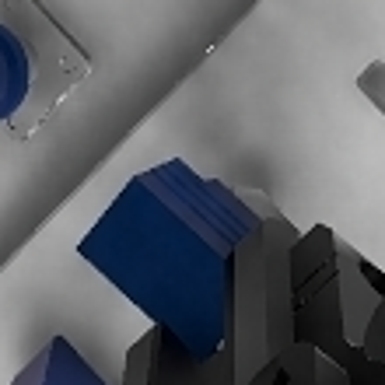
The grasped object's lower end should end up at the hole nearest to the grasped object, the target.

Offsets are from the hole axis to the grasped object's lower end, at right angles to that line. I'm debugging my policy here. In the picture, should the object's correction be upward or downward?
Downward
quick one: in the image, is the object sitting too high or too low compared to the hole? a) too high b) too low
a
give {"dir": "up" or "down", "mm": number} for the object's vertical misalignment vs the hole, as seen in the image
{"dir": "up", "mm": 3.2}
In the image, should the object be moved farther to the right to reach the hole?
Yes
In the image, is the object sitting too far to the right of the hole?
No
